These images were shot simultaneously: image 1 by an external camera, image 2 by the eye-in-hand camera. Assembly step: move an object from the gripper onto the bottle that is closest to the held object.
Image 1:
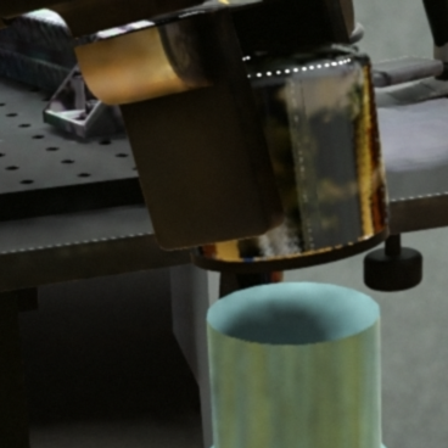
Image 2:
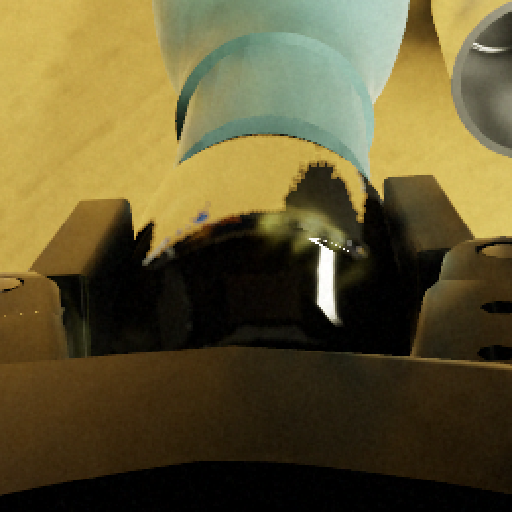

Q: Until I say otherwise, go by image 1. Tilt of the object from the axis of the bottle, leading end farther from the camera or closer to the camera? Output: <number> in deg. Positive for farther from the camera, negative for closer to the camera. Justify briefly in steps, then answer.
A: If it were straight, the object would be seen about 72° from end-on
It's seen about 76° from end-on
Its back end leans 76 - 72 = 4° farther from the camera, so its leading end points closer to the camera
Final answer: -4
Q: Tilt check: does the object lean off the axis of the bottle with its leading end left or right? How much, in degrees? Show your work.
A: Leading end at [290, 246]
30 mm back along its center line: [264, 82]
If it were straight, that would be at [287, 82]
The difference has a component of 22.9 px left
At about 5.73 px/mm, that's 22.9 / 5.73 = 4.0 mm
Its back end leans asin(4.0 / 30) = 8° that way, so its leading end points right
Final answer: 8° right
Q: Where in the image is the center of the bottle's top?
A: [293, 310]
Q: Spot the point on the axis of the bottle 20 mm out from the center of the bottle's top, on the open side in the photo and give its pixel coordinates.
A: [291, 207]
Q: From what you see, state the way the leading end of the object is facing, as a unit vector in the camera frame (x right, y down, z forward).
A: [0.14, 0.94, 0.32]
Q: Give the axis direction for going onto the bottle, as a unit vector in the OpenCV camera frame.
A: [0.00, 0.92, 0.38]
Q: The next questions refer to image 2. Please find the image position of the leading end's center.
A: [267, 251]
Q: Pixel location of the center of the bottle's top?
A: [269, 209]
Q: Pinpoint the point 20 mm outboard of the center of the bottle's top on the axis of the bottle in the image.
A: [266, 281]
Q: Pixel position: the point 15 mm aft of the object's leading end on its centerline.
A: [264, 295]
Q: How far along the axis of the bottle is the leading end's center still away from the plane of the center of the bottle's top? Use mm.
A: 12.6 mm
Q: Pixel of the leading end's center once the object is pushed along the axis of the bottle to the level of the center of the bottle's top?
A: [269, 208]
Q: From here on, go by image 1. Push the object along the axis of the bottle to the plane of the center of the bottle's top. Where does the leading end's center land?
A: [291, 310]
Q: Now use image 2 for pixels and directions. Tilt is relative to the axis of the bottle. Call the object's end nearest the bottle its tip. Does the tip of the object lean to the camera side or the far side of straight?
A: It leans to the far side, by 9°.
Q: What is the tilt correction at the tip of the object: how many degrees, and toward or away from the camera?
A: 9° toward the camera
